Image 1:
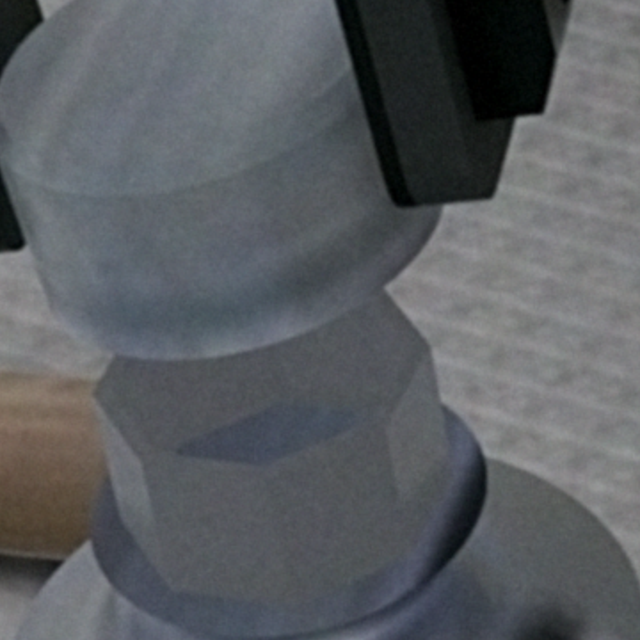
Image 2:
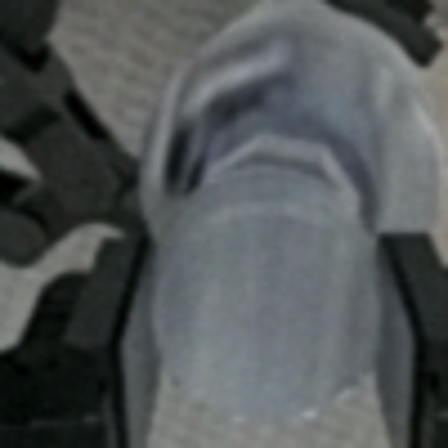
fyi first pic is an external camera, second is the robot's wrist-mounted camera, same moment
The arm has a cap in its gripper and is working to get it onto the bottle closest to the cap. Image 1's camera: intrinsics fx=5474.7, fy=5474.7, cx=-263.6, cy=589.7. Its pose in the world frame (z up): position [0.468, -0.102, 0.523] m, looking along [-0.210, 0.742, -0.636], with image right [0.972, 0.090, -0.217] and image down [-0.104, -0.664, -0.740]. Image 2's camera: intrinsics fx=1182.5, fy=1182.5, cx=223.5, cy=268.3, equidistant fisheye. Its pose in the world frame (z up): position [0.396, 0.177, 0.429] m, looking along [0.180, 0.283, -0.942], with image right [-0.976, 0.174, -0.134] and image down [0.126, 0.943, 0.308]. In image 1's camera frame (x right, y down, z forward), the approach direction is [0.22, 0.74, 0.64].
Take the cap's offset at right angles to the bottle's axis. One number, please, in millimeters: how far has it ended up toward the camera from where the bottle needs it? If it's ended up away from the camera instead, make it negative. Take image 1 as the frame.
-2.5 mm
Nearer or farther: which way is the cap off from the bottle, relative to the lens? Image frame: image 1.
Farther
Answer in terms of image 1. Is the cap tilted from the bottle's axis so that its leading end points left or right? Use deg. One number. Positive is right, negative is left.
+5.4
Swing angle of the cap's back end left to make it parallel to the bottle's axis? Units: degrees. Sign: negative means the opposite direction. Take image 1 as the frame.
-5.4
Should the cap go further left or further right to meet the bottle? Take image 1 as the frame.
left
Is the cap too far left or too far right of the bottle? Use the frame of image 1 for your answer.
right
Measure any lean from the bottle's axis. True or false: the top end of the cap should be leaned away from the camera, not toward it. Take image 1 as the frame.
False
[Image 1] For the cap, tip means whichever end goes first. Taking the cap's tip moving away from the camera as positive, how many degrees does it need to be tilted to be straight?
4.8°
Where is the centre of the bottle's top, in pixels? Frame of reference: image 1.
[260, 369]
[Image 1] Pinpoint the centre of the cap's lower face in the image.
[243, 233]
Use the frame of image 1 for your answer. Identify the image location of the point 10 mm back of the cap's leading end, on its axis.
[208, 125]
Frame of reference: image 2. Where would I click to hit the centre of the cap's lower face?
[265, 274]
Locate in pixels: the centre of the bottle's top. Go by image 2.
[272, 234]
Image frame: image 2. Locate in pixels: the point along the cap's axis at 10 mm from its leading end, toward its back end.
[266, 301]
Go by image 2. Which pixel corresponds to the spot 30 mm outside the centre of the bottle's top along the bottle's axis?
[249, 301]
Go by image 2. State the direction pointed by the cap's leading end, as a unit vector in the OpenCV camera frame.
[0.02, -0.36, 0.93]
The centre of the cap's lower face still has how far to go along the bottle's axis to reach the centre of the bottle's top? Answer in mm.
11.2 mm
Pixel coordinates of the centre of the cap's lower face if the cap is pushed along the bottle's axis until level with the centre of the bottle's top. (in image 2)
[272, 250]
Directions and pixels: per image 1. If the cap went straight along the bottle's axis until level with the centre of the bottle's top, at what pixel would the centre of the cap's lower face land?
[266, 347]
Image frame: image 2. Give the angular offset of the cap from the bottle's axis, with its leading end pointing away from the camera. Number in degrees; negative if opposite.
-0.9
